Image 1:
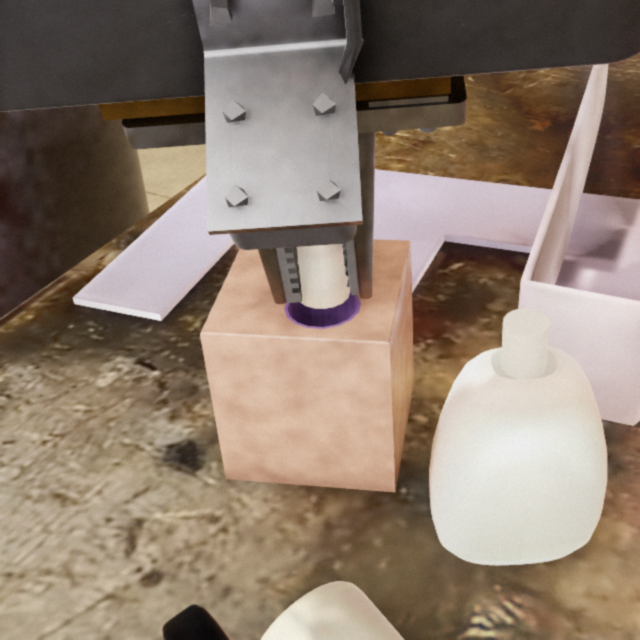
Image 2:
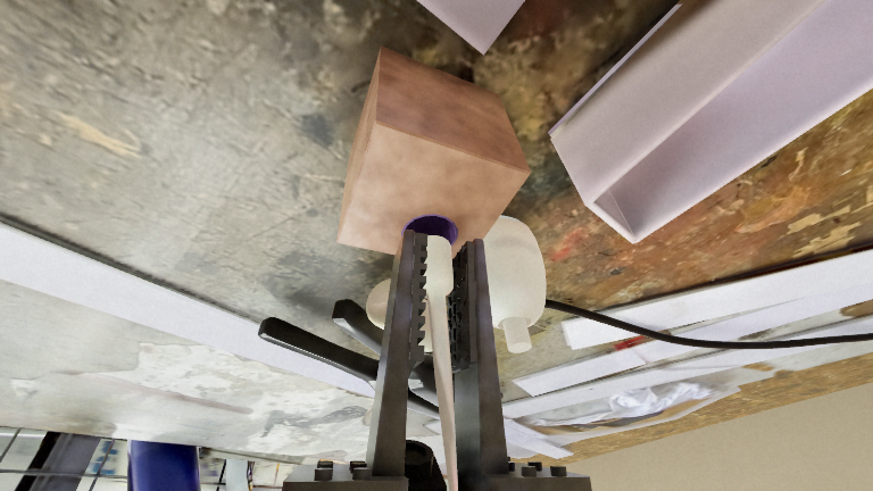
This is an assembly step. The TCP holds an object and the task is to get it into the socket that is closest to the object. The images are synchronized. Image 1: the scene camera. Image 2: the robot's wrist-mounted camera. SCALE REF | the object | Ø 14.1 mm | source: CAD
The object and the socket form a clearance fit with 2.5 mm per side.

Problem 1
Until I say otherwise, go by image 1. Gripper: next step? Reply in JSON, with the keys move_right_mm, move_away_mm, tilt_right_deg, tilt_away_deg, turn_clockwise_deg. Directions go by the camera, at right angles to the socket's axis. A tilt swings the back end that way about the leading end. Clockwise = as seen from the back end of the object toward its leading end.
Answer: {"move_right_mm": -0.5, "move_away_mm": 1.9, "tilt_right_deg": 0, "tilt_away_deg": -1, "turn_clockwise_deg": 0}
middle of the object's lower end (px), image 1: [323, 294]
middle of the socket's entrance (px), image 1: [322, 306]
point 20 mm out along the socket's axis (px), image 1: [317, 244]
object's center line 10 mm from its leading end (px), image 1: [320, 262]
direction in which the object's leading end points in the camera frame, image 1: [0.08, 0.82, 0.57]
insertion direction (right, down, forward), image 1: [0.07, 0.81, 0.58]
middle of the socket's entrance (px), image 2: [429, 235]
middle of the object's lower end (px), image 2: [431, 249]
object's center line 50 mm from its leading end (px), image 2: [443, 384]
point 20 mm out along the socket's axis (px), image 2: [433, 278]
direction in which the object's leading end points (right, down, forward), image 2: [-0.08, -0.72, 0.68]
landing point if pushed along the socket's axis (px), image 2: [430, 238]
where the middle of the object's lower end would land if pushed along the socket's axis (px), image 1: [324, 309]
